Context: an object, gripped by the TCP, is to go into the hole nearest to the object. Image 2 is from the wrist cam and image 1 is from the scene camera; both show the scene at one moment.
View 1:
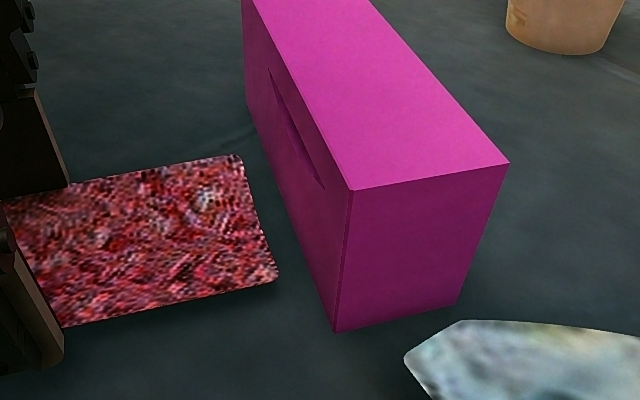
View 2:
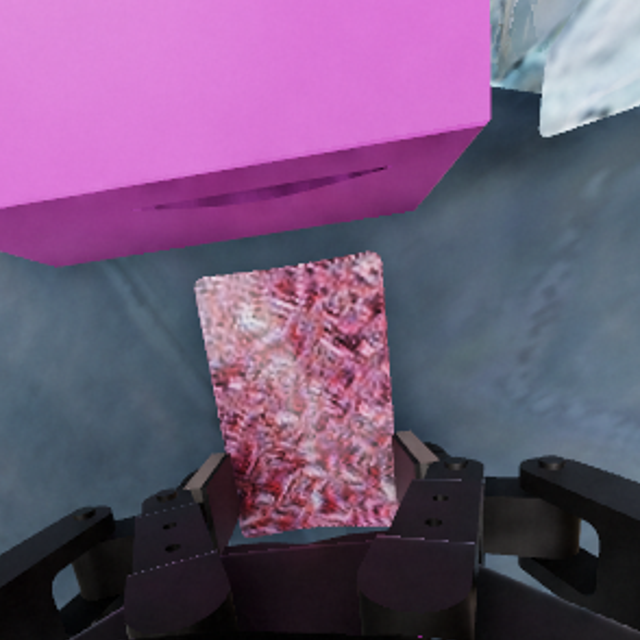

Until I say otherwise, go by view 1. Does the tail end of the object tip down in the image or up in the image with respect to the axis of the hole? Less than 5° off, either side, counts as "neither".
neither
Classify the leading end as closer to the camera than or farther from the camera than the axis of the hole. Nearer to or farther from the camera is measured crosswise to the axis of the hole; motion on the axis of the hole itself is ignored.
Farther
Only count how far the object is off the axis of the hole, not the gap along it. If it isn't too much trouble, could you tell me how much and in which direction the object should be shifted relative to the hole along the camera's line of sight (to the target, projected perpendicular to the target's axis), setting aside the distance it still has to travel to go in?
16 mm toward the camera
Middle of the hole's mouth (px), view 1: (292,131)
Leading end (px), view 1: (258,215)
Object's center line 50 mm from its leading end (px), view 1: (87,250)
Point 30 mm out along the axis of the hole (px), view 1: (183,147)
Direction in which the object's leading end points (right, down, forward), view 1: [0.95, -0.19, 0.25]
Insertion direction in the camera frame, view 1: [0.95, -0.17, 0.25]
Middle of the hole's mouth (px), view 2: (259,194)
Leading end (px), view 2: (285,265)
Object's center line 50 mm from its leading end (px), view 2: (306,427)
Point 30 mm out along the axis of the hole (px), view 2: (277,330)
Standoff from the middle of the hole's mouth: 11 mm
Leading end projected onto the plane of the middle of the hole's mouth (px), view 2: (280,225)
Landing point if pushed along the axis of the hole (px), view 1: (293,209)
